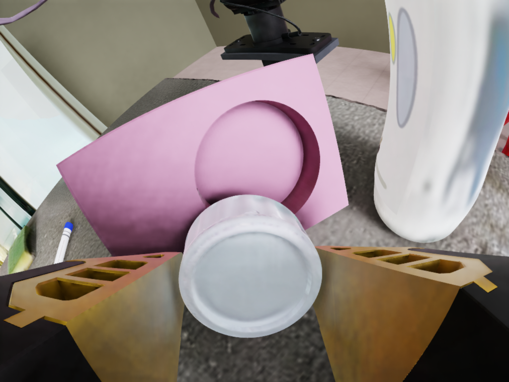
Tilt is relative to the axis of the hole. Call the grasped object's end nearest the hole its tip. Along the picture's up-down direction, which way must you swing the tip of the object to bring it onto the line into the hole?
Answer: Upward
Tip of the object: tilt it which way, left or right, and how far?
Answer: 13° to the left
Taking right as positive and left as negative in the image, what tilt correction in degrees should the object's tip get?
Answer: -13°
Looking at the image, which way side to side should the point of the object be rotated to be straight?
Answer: Left
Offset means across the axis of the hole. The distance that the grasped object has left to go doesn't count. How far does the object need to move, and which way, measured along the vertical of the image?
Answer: 29.6 mm toward the top
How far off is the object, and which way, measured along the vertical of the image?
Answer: 29.6 mm toward the bottom
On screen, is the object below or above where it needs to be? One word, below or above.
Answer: below
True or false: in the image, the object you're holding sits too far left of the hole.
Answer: True
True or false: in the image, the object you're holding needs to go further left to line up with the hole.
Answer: False
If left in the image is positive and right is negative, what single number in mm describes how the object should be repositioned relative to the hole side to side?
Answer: -9.4 mm
